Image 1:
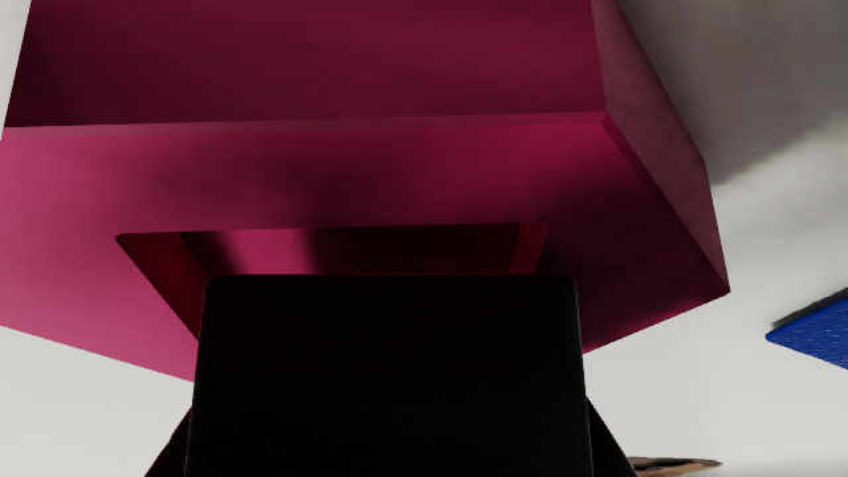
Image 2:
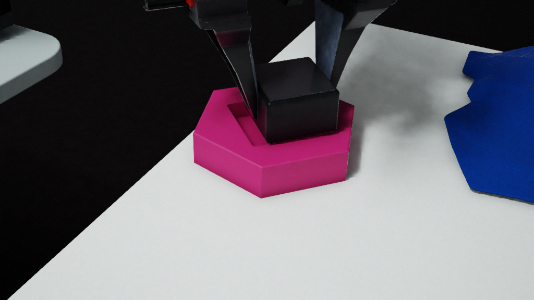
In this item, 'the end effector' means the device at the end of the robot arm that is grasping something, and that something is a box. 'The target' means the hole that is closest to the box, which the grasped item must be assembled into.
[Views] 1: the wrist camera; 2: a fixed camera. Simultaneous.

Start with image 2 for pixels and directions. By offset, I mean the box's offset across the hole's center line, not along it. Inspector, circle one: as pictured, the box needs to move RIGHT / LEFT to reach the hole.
Left
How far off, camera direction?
2.4 mm too close to the camera.
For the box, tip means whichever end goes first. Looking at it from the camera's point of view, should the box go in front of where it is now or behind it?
behind
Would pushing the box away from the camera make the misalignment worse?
No
